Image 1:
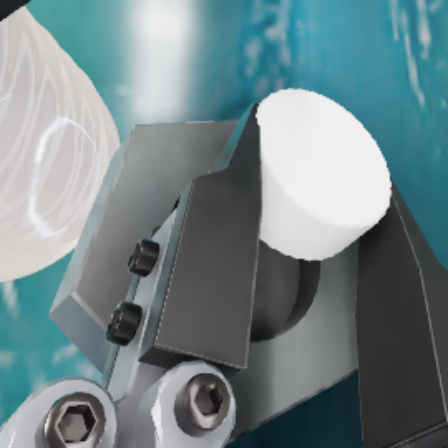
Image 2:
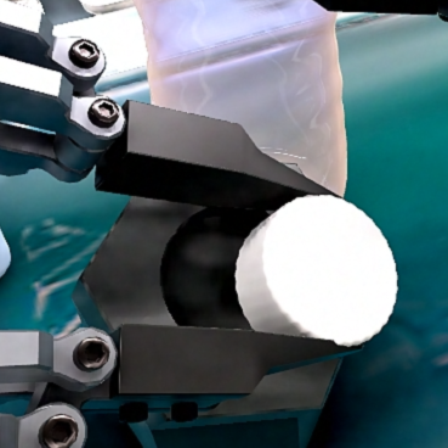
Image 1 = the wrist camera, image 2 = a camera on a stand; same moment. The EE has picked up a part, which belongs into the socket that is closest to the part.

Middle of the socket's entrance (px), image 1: (250, 246)
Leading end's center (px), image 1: (292, 186)
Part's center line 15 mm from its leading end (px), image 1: (329, 151)
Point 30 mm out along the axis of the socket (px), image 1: (328, 194)
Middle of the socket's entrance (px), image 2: (239, 277)
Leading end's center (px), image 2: (303, 284)
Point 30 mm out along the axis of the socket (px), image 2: (280, 237)
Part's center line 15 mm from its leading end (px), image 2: (335, 266)
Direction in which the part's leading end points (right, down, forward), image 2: [-0.54, 0.41, 0.73]
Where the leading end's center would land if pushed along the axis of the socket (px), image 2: (291, 293)
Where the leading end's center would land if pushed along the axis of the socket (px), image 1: (273, 200)

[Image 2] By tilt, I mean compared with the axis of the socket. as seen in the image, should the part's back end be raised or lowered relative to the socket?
it should be lowered.

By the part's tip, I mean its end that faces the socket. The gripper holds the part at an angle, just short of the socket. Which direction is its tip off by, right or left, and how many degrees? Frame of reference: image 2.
Left, 8 degrees

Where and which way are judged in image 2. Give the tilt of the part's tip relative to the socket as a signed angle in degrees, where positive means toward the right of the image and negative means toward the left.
-8°

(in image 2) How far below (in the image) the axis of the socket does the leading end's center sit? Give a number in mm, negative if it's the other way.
2.5

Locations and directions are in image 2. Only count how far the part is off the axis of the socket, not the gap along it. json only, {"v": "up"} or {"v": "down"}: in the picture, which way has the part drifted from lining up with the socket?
{"v": "down"}

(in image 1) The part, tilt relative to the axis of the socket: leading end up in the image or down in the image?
Down

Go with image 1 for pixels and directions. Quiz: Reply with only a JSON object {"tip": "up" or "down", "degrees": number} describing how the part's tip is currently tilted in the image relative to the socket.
{"tip": "down", "degrees": 6}

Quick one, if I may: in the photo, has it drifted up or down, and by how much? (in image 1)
Up, 5.6 mm

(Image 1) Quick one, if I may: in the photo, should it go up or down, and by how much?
Down, 5.6 mm

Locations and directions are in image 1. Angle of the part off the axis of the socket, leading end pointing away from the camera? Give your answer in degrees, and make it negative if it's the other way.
-5

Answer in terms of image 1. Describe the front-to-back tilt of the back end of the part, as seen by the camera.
Leaning away from the camera
